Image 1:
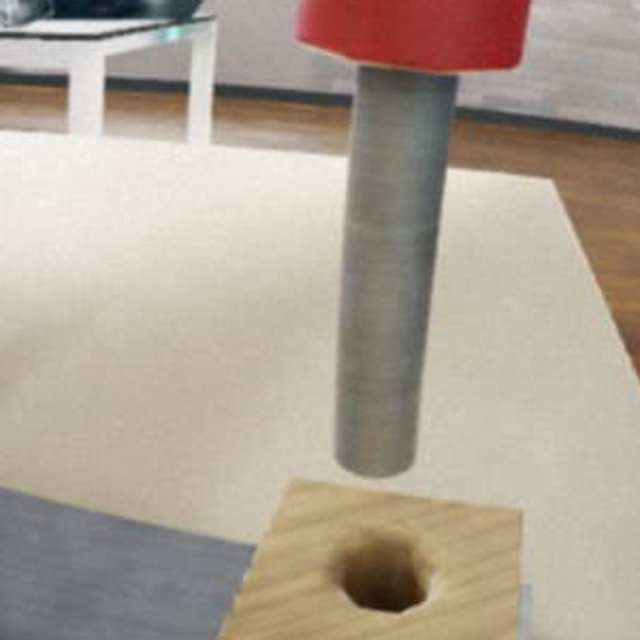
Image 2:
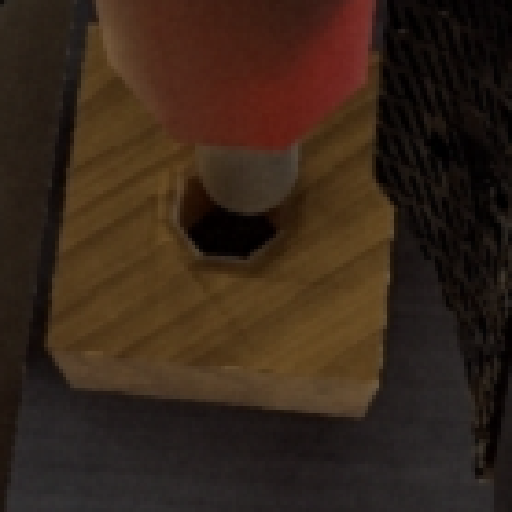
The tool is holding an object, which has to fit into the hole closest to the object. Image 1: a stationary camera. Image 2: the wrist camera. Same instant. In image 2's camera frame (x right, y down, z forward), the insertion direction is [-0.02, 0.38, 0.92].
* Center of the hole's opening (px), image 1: (386, 568)
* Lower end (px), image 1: (374, 456)
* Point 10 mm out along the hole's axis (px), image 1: (389, 496)
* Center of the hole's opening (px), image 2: (230, 197)
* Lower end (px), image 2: (248, 166)
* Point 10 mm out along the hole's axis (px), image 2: (228, 177)
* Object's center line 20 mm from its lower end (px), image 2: (245, 102)
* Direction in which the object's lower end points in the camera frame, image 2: [-0.01, 0.44, 0.90]
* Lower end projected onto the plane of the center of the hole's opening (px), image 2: (249, 196)
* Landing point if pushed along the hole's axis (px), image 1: (370, 568)
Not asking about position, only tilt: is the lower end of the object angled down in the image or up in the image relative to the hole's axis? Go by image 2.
Down
